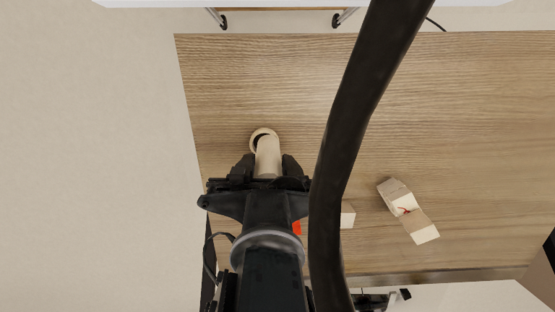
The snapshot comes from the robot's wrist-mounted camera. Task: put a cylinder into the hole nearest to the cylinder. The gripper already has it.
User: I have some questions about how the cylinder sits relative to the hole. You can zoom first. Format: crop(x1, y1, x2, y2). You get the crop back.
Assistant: crop(210, 100, 310, 200)
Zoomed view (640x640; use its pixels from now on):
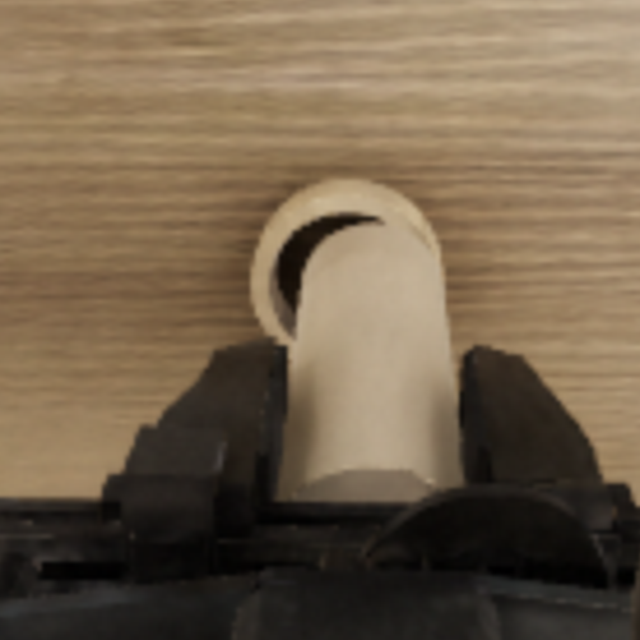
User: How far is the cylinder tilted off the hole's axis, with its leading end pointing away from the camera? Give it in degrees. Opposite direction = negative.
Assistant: -7
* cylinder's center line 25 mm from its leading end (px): [372, 342]
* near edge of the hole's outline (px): [352, 212]
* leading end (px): [372, 287]
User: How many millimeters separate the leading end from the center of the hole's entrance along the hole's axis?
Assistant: Hard to tell at this size: roughly 0 to 14 mm. A closer look would settle it.
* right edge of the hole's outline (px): [425, 293]
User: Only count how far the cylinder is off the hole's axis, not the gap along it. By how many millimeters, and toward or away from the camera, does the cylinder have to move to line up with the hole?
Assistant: 2.1 mm away from the camera.
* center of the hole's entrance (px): [347, 288]
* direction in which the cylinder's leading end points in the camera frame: [-0.04, -0.47, 0.88]
